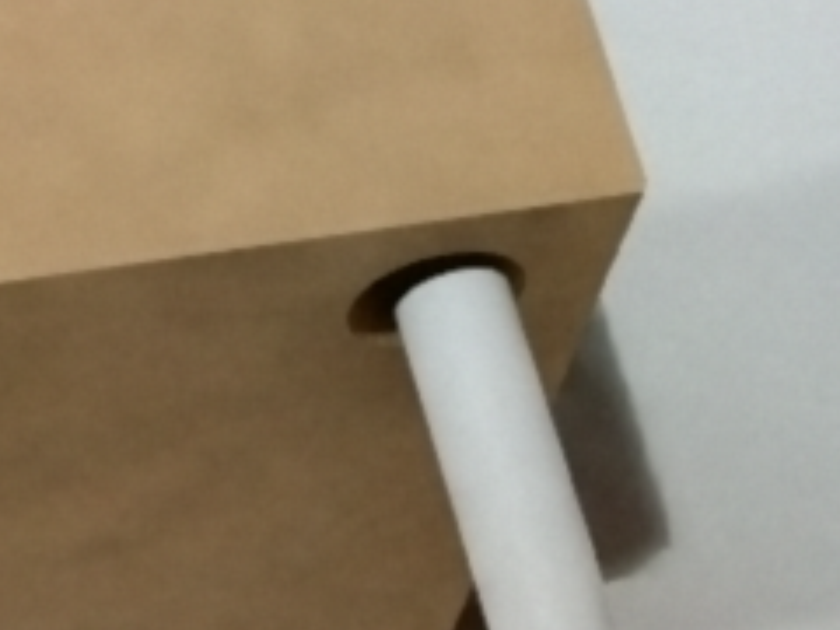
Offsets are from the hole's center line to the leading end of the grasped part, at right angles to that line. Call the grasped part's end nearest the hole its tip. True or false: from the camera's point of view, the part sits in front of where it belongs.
True
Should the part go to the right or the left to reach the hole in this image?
The left
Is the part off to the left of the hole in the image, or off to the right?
It's off to the right.
